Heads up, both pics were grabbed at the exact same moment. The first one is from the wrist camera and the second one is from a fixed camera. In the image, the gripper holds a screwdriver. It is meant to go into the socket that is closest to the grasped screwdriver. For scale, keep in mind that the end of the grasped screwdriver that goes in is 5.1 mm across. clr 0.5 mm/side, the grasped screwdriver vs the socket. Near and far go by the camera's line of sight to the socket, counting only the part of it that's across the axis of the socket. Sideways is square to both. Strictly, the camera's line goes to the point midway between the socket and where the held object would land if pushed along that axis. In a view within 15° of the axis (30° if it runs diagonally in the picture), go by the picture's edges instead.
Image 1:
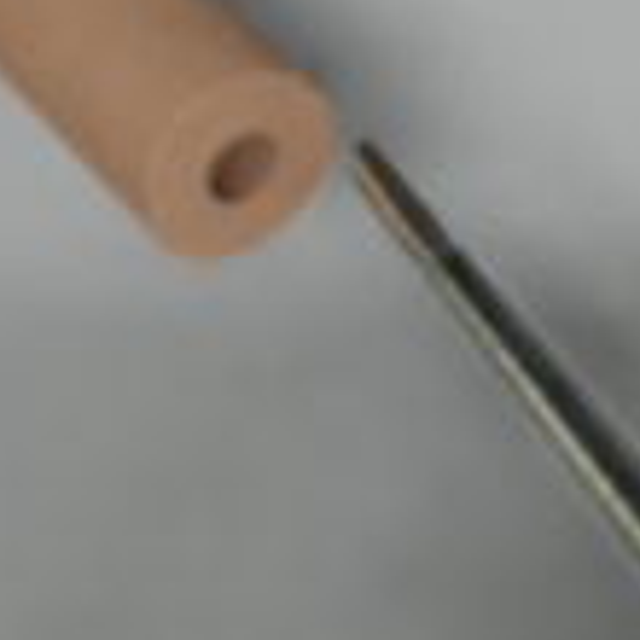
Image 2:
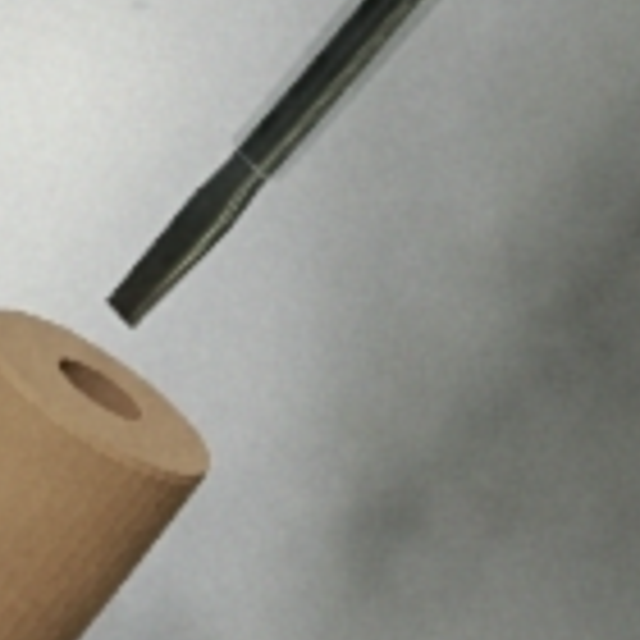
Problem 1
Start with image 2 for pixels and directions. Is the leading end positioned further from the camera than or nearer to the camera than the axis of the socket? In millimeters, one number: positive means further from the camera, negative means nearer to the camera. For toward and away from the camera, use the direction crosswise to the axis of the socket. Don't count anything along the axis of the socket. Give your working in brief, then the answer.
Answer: Image 2: leading end at [118, 315], socket at [100, 388]
Image 1: leading end at [355, 152], socket at [242, 168]
Let g be the gap along the axis, d the offset away from image 2's camera, and s the offset to the right in image 2
s ≈ -1.7 mm
In image 2 it looks 4.7 mm out along the axis: 0.96 g + 0.28 d = 4.7
In image 1 it looks -6.9 mm across the axis (down is positive): -0.66 d + 0.75 s = -6.9
Solving: g = 2.4 mm, d = 8.5 mm
Answer: 8.5

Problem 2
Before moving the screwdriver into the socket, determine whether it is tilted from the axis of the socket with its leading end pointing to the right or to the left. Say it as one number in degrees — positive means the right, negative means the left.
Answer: -7

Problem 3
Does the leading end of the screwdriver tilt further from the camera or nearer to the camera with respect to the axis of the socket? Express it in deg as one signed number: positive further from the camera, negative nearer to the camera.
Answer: 2

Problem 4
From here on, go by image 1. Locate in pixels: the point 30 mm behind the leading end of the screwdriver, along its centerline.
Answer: [572, 421]

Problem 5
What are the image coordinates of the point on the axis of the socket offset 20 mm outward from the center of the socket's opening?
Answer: [393, 316]

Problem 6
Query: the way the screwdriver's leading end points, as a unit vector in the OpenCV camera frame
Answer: [-0.52, -0.56, 0.65]

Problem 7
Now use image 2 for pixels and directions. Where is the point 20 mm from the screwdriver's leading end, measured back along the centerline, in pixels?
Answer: [318, 86]

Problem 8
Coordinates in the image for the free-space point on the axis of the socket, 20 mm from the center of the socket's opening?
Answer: [287, 113]

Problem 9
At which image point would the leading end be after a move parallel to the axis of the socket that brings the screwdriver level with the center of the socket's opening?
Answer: [98, 344]

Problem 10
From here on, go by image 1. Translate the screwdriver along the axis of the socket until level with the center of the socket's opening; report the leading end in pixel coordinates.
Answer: [337, 135]

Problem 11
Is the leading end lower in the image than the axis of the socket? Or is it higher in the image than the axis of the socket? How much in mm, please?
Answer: Higher, 6.8 mm

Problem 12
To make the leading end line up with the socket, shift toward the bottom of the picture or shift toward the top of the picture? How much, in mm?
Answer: Down, 6.8 mm
